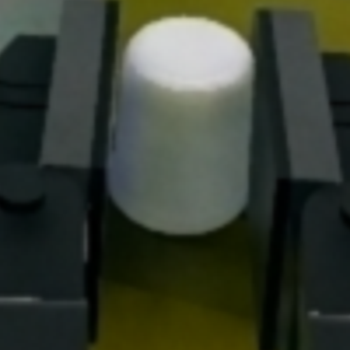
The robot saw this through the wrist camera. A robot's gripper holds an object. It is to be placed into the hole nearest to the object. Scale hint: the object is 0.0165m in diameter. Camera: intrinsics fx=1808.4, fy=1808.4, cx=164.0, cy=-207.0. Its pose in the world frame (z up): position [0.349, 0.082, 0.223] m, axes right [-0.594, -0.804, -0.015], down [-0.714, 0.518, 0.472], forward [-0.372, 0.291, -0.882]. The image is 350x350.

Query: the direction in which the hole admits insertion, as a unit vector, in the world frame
[-0.76, 0.65, 0.00]
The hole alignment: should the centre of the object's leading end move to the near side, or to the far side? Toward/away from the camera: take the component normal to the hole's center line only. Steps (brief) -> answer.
Leading end at (179, 185), hole at (197, 185)
Gap along the axis ≈ 3.1 mm
Pushed straight in, it lands at (177, 205)
Its miss has a component of 22.4 px to the near side
Scale that way ≈ 5.6 px/mm
Offset = 22.4 / 5.6 = 4.0 mm
So: Far side
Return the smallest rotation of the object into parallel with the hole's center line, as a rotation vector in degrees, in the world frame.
[1, 1, -1]
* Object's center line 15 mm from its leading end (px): (186, 84)
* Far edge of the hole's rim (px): (202, 129)
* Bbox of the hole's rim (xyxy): [108, 128, 285, 247]
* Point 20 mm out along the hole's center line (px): (211, 49)
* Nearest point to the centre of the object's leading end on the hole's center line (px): (199, 165)
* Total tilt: 2°
